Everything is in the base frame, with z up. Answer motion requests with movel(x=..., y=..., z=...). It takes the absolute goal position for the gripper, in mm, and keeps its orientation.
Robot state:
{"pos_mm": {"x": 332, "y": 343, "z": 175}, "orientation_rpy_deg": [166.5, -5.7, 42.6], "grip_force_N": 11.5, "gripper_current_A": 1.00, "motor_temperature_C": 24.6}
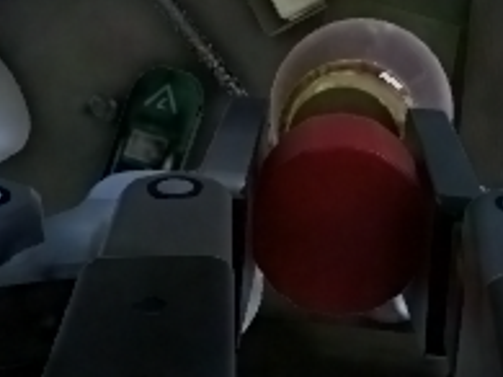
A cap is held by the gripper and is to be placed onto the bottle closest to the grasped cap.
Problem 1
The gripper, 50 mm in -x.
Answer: movel(x=282, y=343, z=175)
